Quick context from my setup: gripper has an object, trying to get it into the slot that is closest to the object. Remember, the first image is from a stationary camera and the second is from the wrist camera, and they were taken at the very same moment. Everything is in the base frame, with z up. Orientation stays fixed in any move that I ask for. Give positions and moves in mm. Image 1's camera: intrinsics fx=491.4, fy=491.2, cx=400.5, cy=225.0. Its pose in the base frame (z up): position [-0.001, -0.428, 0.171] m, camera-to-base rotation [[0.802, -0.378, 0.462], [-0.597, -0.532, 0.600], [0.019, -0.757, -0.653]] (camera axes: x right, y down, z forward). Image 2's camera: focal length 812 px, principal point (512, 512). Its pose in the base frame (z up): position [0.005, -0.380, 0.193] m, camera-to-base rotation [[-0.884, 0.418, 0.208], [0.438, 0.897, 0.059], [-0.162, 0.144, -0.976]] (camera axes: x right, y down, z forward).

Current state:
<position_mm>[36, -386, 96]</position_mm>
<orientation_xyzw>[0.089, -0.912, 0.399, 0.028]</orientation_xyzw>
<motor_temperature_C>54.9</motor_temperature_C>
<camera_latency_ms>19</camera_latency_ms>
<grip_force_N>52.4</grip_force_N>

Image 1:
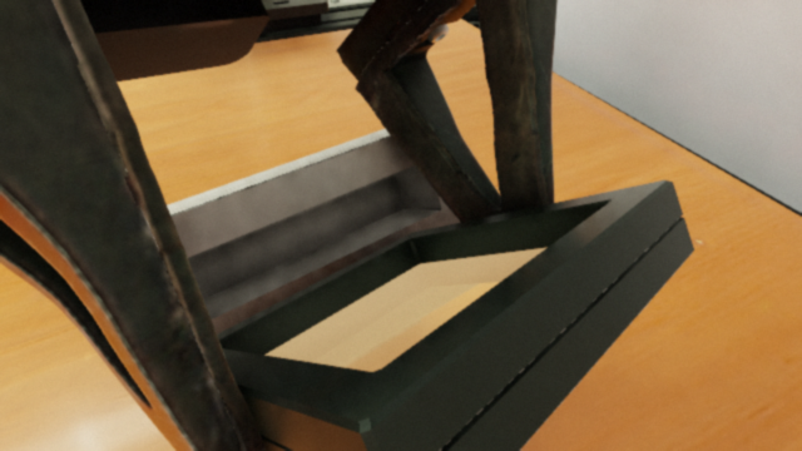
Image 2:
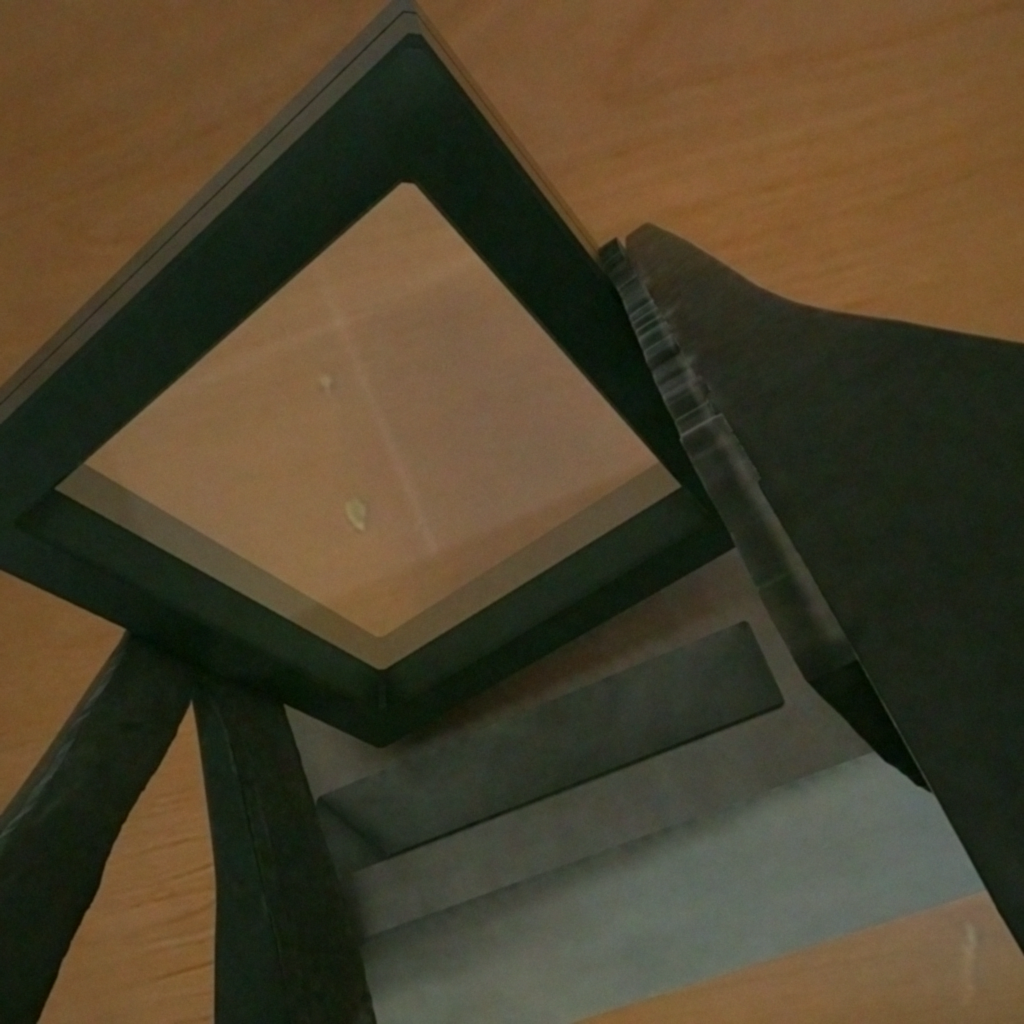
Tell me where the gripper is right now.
[36, -386, 96]

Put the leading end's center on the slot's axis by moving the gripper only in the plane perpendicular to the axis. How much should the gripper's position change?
[12, 8, 12]
